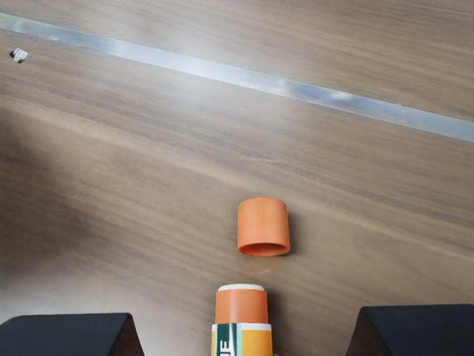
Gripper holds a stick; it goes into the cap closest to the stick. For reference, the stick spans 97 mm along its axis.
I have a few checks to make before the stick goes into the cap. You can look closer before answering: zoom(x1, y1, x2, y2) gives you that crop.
zoom(140, 186, 310, 356)
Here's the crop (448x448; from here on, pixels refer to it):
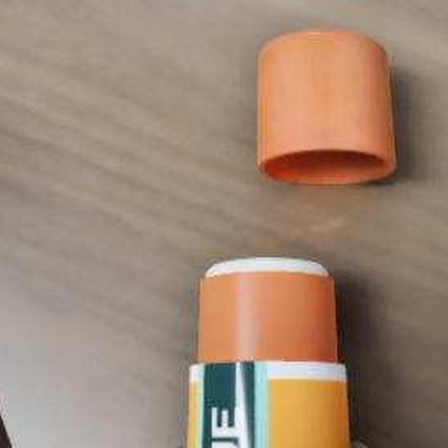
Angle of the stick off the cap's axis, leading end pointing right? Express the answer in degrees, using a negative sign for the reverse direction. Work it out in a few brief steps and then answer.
Leading end at (266, 268)
20 mm back along its center line: (268, 387)
If it were straight, that would be at (266, 387)
The difference has a component of 1.3 px right
At about 5.69 px/mm, that's 1.3 / 5.69 = 0.2 mm
Its tail end leans asin(0.2 / 20) = 1° that way, so its leading end points left
So: -1
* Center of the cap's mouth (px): (326, 168)
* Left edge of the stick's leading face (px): (206, 269)
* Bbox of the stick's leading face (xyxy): [206, 256, 327, 278]
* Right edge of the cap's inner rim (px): (390, 168)
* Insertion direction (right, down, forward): [0.01, -0.88, 0.48]
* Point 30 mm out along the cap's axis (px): (331, 333)
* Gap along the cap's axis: 18.8 mm
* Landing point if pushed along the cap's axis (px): (267, 168)
